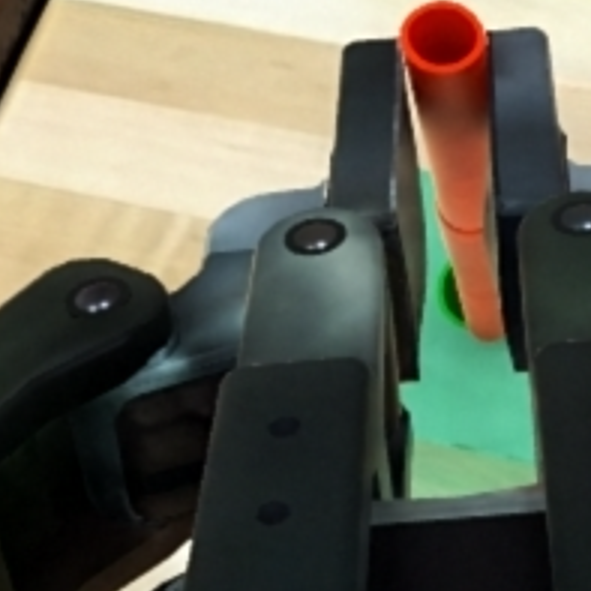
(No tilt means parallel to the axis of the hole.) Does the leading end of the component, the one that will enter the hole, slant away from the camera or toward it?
away

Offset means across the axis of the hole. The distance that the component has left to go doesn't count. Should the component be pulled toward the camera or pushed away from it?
pushed

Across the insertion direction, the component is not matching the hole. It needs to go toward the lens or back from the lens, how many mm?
Back from the lens, 7.4 mm.
